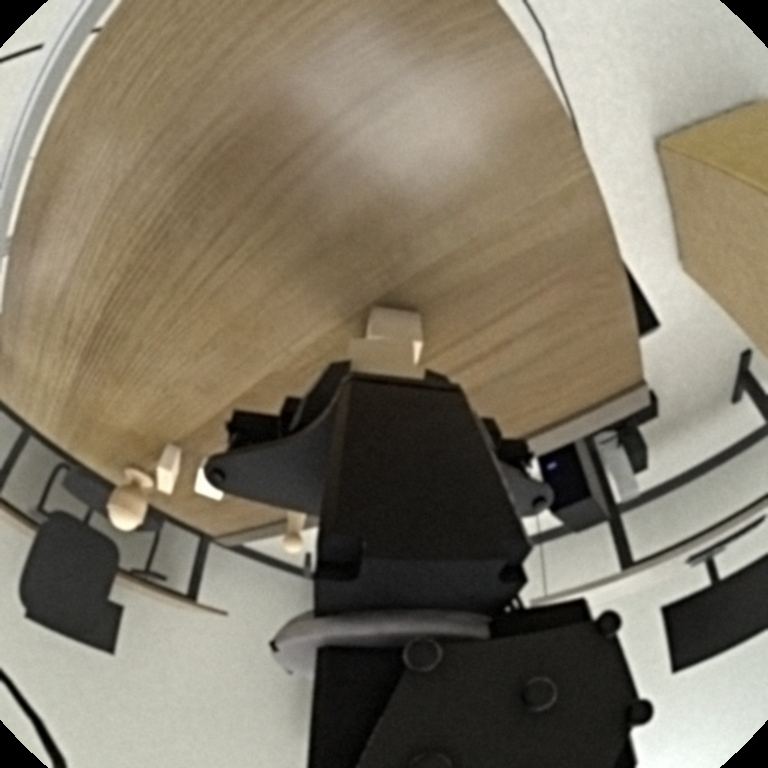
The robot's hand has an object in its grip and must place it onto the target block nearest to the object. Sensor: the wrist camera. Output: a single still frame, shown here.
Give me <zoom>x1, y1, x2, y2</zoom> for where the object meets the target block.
<zoom>300, 230, 470, 400</zoom>
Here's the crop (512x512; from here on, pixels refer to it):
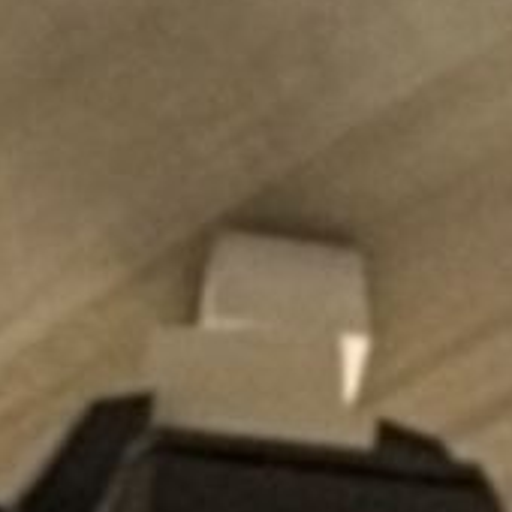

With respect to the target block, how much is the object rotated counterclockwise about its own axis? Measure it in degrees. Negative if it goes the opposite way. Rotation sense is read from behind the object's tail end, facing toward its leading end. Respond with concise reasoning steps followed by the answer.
Across its leading end, its midline runs from [159, 399] to [341, 396]
Matched to the target block, that would run from [159, 385] to [339, 410]
So it's rolled about 12° counterclockwise
=> 12

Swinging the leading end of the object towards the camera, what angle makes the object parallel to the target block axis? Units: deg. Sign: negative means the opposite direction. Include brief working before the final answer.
Leading end at [249, 397]
10 mm back along its center line: [248, 442]
If it were straight, that would be at [248, 443]
The difference has a component of 0.8 px towards the camera
At about 4.94 px/mm, that's 0.8 / 4.94 = 0.2 mm
Its tail end leans asin(0.2 / 10) = 1° that way, so its leading end points away from the camera
=> 1

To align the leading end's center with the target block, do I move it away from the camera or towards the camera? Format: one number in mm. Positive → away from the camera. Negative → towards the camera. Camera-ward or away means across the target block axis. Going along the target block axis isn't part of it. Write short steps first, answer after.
Leading end at [249, 397], target block at [276, 388]
Gap along the axis ≈ 21.9 mm
Pushed straight on, it lands at [251, 312]
Its miss has a component of 75.8 px towards the camera
Scale that way ≈ 4.47 px/mm
Offset = 75.8 / 4.47 = 17.0 mm
=> 17.0

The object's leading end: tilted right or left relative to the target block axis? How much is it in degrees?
right, 1°
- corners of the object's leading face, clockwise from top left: [149, 326], [342, 322], [340, 462], [167, 464]
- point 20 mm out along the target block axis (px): [276, 467]
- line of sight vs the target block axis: 41°
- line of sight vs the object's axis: 40°
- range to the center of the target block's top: 19.0 cm
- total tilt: 1°
